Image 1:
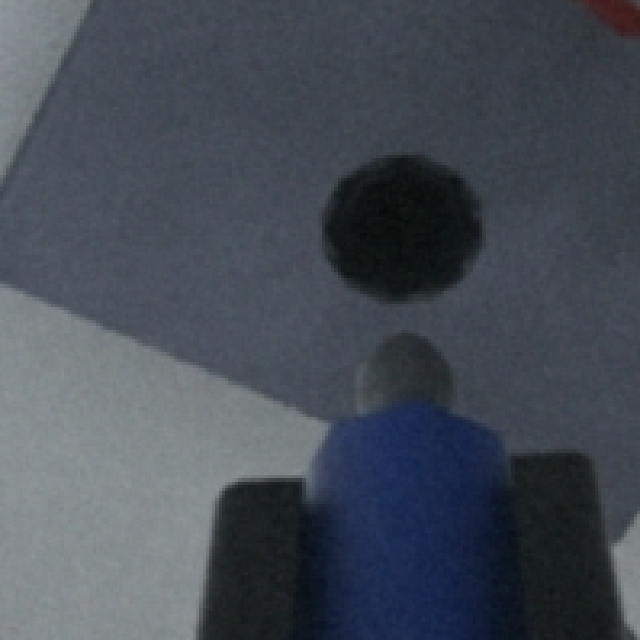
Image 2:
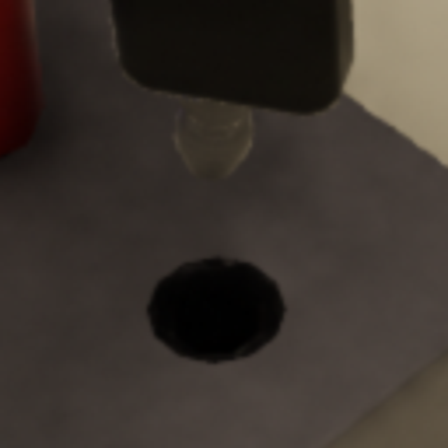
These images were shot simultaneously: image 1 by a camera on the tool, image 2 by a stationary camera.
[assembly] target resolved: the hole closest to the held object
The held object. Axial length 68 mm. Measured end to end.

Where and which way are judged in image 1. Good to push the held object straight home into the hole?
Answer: Not yet. Swing the held object's tail end 5.5° to the near side, pivoting on its leading end. Then push it straight in.
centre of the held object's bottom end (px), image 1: (405, 355)
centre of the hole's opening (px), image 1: (402, 229)
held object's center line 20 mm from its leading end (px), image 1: (409, 508)
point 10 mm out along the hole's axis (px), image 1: (404, 279)
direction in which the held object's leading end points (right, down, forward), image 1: [-0.06, -0.42, 0.90]
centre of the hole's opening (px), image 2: (216, 309)
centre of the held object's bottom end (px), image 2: (210, 164)
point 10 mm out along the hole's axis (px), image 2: (213, 250)
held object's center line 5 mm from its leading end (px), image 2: (213, 132)
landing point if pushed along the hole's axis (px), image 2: (216, 309)
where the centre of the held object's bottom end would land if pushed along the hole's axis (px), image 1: (402, 230)
